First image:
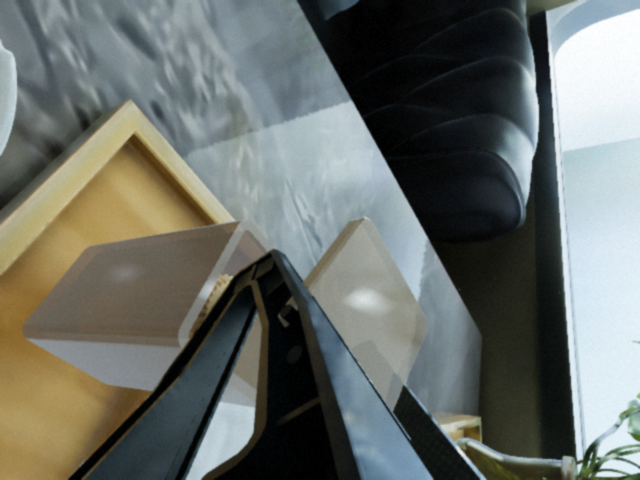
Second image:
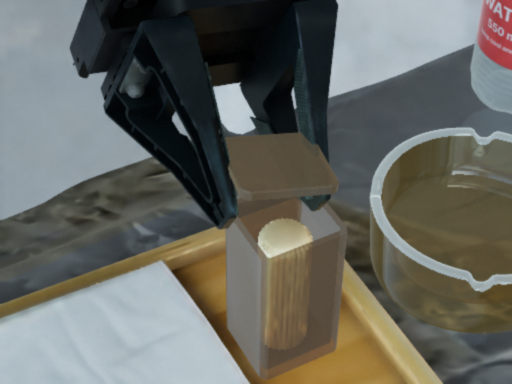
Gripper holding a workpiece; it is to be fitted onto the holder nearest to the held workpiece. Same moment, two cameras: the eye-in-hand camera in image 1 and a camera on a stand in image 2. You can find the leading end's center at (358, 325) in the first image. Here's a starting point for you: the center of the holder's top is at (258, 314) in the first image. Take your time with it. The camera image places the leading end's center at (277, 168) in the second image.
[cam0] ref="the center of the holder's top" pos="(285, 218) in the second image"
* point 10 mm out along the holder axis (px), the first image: (287, 314)
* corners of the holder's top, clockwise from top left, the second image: (220, 204), (303, 174), (352, 232), (265, 265)
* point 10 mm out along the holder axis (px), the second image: (286, 200)
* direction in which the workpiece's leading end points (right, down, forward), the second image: [-0.10, 0.81, 0.57]
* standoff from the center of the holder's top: 28.9 mm
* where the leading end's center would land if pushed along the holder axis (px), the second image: (275, 220)
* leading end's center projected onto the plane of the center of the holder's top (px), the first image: (266, 324)
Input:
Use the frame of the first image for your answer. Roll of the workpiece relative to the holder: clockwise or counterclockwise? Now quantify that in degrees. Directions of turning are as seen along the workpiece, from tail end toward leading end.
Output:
clockwise, 12.6°
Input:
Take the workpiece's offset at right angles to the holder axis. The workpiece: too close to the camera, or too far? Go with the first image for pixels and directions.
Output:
Too far
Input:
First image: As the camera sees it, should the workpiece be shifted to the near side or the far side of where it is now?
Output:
the near side
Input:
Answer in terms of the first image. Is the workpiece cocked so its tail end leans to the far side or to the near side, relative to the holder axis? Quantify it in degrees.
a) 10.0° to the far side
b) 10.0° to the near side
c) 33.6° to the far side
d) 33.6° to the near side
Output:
b
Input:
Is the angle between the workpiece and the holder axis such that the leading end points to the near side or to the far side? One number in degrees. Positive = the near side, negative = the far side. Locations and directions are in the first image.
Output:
-10.0
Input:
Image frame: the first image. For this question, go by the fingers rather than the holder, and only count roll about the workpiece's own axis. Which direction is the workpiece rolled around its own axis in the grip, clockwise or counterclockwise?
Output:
clockwise
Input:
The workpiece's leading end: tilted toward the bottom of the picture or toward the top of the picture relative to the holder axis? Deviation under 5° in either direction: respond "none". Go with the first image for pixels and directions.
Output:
none
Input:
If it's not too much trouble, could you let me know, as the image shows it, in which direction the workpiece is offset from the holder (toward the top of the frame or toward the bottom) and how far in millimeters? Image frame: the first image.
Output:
Toward the bottom of the frame, 2.6 mm
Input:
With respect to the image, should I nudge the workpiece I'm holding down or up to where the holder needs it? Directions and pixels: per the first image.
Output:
up
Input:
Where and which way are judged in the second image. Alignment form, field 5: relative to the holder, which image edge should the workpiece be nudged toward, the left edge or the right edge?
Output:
Right edge
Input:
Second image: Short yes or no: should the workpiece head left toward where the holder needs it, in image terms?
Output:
No
